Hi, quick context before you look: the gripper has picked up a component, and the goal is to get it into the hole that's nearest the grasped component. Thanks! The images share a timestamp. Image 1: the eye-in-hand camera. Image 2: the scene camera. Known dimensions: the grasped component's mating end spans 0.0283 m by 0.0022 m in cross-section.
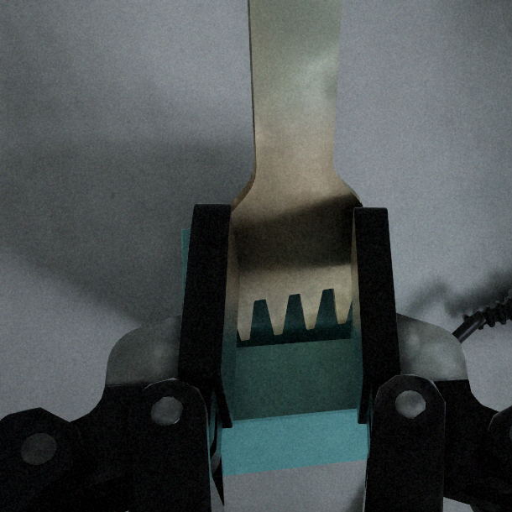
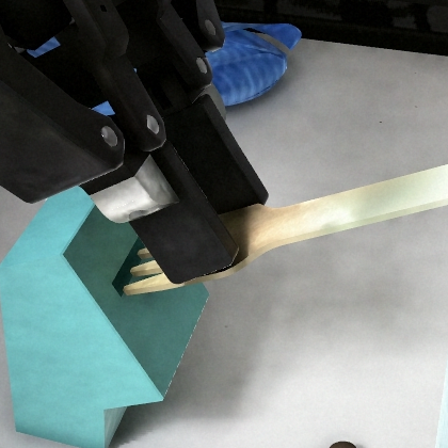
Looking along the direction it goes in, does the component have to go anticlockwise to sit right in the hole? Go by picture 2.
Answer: No
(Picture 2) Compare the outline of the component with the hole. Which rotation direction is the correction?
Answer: Clockwise
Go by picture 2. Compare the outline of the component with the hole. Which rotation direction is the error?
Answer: Counterclockwise
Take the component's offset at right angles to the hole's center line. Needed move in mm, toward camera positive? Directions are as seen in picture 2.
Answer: -0.7 mm
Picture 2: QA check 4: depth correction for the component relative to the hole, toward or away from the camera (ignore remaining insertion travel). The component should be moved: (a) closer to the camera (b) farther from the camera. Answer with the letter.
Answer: b
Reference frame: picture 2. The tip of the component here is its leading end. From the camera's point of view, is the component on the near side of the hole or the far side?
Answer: The near side.
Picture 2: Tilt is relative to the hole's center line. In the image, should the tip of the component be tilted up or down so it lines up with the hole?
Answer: up
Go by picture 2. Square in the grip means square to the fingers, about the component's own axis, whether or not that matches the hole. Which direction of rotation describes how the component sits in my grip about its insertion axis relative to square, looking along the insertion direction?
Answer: Counterclockwise
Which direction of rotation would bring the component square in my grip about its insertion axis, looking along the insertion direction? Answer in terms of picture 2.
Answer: Clockwise
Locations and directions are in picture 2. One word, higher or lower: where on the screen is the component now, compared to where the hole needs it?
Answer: lower
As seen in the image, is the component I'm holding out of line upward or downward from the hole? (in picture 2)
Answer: downward
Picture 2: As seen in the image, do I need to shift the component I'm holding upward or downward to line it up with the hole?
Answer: upward
